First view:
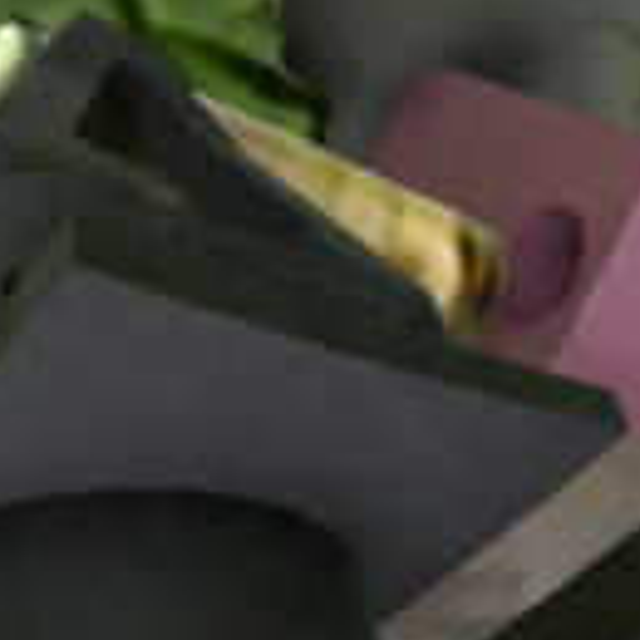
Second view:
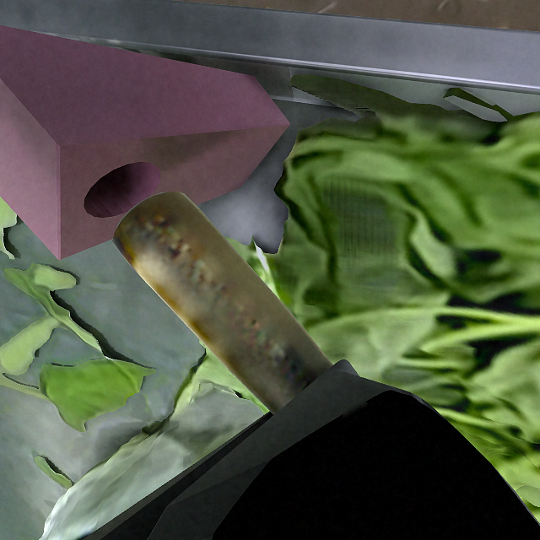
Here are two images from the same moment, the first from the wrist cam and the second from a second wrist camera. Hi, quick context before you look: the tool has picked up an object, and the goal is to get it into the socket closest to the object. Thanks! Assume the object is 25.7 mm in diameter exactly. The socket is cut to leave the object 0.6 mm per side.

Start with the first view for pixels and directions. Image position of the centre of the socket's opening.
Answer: (538, 266)
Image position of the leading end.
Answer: (471, 293)
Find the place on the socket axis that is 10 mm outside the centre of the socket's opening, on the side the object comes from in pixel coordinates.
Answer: (501, 248)
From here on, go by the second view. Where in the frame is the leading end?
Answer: (147, 215)
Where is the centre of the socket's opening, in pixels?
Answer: (125, 191)
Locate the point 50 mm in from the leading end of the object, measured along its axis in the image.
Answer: (257, 336)
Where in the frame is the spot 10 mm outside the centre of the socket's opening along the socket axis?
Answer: (145, 214)
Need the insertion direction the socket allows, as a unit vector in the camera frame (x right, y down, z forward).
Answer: [-0.63, -0.77, -0.08]
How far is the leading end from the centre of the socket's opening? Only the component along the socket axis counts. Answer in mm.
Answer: 15 mm
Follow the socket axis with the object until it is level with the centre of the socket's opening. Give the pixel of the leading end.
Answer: (112, 174)
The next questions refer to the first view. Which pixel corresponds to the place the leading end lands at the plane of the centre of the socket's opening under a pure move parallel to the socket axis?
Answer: (529, 318)
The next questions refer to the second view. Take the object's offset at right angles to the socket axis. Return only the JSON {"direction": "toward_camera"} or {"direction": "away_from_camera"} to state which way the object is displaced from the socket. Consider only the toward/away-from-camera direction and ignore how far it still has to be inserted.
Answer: {"direction": "toward_camera"}
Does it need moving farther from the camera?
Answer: Yes.
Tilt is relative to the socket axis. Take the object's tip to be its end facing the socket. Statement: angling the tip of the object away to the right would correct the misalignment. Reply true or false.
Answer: true
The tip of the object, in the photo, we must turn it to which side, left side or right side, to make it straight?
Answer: right
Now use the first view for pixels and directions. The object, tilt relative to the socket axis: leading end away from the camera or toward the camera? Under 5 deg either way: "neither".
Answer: neither
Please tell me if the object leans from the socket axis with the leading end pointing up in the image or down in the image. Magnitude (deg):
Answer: up, 1 deg
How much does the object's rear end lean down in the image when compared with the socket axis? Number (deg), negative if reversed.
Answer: 1
